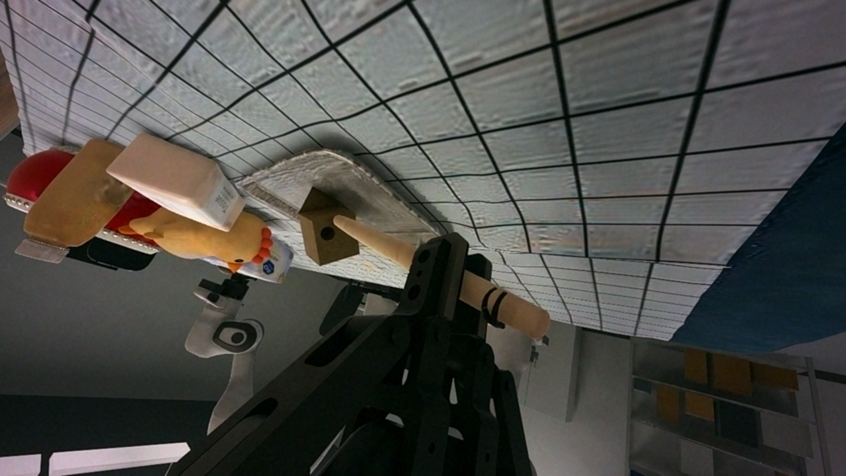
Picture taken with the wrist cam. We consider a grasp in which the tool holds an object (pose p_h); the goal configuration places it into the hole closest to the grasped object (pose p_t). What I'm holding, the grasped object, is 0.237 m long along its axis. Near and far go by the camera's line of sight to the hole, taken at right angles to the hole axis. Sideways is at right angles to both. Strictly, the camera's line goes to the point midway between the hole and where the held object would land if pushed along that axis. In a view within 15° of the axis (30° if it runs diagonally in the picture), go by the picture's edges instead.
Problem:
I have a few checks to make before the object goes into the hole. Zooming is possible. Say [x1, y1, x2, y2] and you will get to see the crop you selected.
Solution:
[280, 160, 380, 260]
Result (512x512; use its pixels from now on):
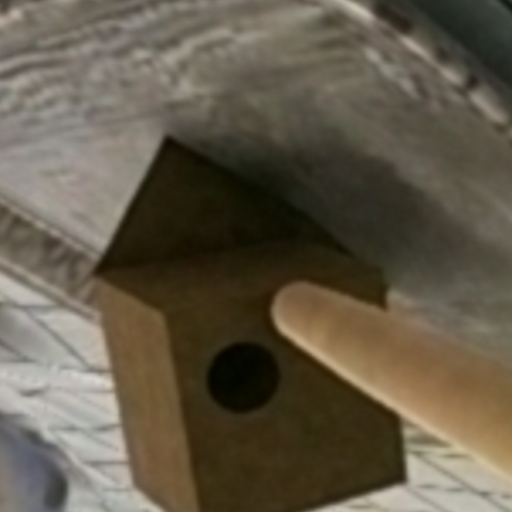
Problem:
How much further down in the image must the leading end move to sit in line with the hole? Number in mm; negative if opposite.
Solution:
+17
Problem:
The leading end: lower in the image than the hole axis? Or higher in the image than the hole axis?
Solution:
Higher
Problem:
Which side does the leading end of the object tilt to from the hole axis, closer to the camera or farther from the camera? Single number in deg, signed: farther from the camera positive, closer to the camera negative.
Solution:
+9
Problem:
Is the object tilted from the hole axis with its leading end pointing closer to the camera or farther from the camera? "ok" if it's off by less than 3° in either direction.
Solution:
Farther
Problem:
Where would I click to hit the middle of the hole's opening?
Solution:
(244, 377)
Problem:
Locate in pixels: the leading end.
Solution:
(300, 309)
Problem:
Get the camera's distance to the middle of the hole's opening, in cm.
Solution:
30.5 cm
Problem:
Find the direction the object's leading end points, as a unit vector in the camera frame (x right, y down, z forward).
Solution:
[-0.52, -0.19, 0.83]
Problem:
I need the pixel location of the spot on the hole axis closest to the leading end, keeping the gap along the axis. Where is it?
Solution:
(262, 387)
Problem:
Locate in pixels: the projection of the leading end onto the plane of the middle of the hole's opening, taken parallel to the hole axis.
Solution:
(281, 300)
